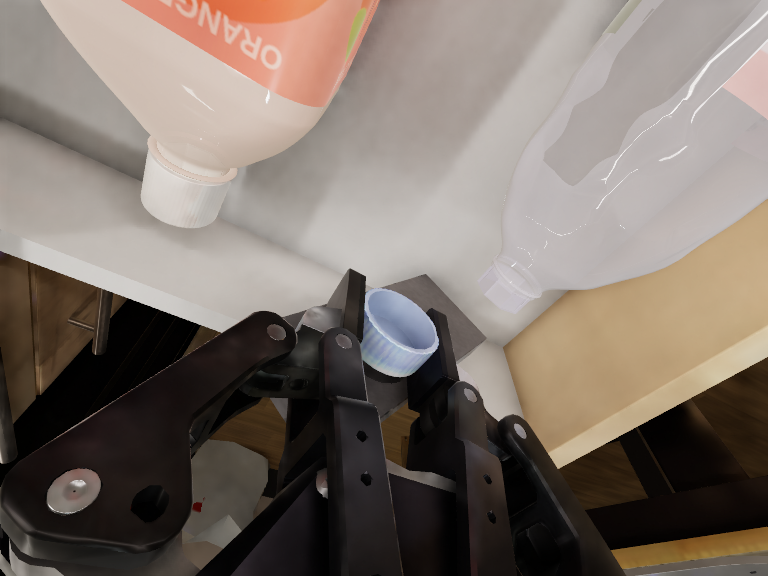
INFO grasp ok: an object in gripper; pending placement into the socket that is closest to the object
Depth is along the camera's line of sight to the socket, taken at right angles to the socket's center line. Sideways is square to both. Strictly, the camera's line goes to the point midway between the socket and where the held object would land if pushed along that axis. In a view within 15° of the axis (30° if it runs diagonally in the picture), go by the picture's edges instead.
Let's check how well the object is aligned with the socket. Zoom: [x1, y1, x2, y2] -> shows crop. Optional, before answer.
[240, 280, 450, 490]
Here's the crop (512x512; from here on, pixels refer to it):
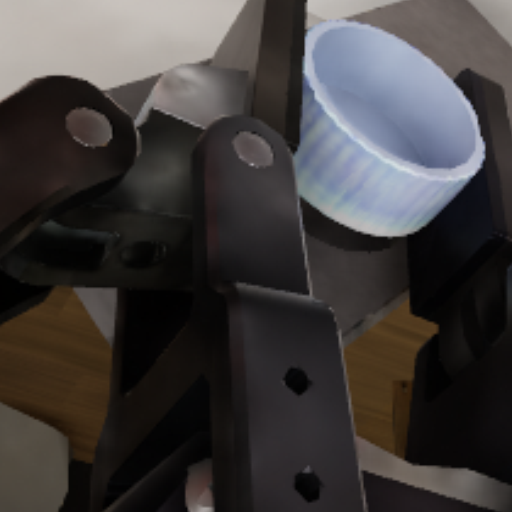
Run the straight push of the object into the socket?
Not yet. Swing the object's back end 6° nearer to the camera, pivoting on its leading end. Shift the object 13.9 mm further from the camera. Then slide it straight in.
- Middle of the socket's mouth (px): (335, 168)
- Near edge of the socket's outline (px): (291, 222)
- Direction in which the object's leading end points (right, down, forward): [-0.51, 0.72, 0.47]
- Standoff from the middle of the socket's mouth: 15.9 mm
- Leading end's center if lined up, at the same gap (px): (380, 113)
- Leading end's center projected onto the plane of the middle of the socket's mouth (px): (301, 211)
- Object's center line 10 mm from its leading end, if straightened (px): (379, 115)
